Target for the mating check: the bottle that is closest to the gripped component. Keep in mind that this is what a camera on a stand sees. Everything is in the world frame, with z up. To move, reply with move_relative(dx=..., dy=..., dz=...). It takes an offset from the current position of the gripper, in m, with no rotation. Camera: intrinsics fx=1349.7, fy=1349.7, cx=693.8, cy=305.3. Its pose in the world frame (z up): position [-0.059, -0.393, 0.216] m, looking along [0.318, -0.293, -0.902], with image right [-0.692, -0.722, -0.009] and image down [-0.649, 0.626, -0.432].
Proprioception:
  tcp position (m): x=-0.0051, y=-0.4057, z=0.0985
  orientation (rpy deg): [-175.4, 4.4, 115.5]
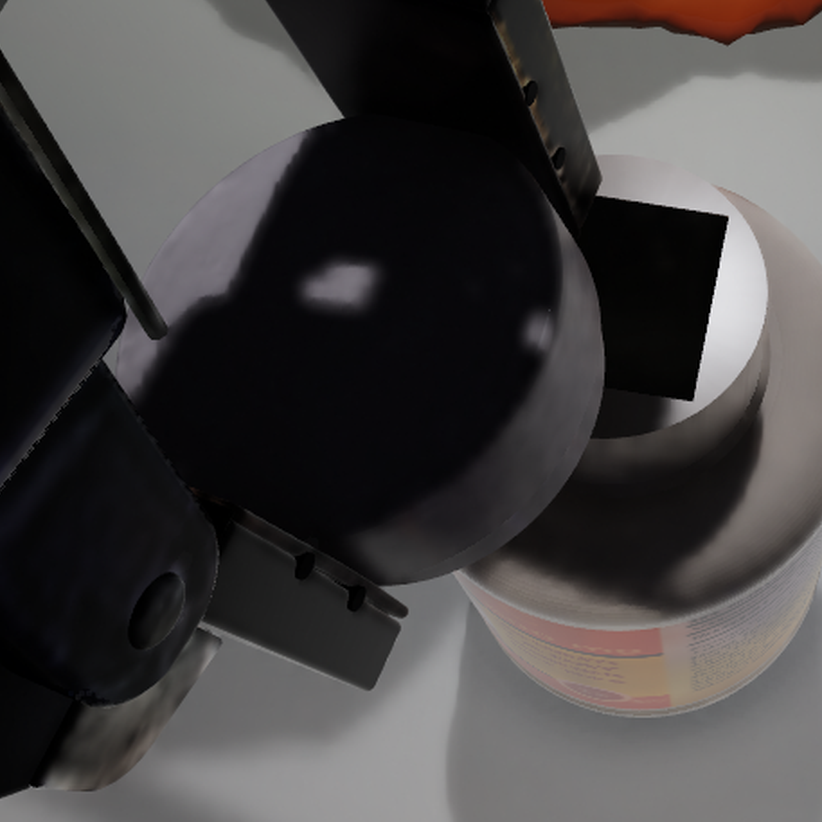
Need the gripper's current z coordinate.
0.0985 m
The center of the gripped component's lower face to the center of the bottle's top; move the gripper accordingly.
move_relative(dx=-0.0015, dy=-0.0219, dz=-0.0073)
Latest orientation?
[-175.4, 4.4, 115.5]
